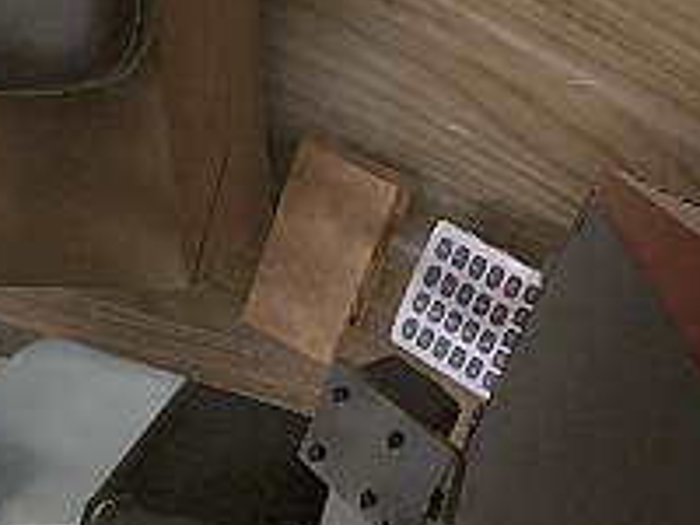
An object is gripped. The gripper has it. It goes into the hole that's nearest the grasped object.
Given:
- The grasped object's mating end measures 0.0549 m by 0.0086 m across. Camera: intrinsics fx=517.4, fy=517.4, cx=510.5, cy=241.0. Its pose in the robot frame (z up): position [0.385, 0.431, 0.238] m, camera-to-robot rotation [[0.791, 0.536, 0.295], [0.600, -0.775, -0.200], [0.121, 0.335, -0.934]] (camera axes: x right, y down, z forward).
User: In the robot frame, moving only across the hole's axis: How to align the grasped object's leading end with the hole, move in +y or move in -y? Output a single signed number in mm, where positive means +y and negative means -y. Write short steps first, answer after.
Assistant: Move down in the image ≈ 5.2 mm, along [0.07, -0.92, 0.39]
Move away from the camera ≈ 15.9 mm, along [0.38, -0.34, -0.86]
y: 5.2 × -0.92 + 15.9 × -0.34 = -10.2 mm
=> -10.2
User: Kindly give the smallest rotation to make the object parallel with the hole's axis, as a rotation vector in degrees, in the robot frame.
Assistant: [-2, 10, -1]
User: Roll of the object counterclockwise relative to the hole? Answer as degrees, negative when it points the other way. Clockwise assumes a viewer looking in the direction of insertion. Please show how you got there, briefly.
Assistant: Across its leading end, its midline runs from (391, 332) to (438, 219)
Matched to the hole, that would run from (392, 332) to (437, 220)
So it's rolled about 1° clockwise
=> -1
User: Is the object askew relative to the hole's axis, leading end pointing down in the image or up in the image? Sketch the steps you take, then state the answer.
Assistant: Leading end at (414, 278)
30 mm back along its center line: (477, 315)
If it were straight, that would be at (480, 312)
The difference has a component of 4.5 px down in the image
At about 2.58 px/mm, that's 4.5 / 2.58 = 1.7 mm
Its back end leans asin(1.7 / 30) = 3° that way, so its leading end points up in the image
=> up
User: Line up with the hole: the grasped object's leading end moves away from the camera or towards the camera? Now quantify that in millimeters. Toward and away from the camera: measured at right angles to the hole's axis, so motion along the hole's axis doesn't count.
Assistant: Unclear from this view: somewhere between 12.0 mm away and 35.0 mm away. I'd look again from closer, or from another side.
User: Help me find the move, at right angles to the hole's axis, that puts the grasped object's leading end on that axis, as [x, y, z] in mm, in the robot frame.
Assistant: [6.4, -10.1, -11.7]
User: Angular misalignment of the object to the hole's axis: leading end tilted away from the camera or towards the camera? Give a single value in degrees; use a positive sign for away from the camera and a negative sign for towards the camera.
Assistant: 9
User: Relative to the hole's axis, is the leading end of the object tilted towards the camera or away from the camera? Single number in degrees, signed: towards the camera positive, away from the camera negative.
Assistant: -9
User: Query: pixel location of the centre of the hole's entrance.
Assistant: (373, 271)
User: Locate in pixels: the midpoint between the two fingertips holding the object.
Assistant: (542, 357)
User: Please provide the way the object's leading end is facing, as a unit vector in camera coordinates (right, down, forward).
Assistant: [-0.86, -0.46, 0.24]
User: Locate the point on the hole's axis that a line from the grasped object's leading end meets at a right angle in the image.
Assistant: (415, 292)
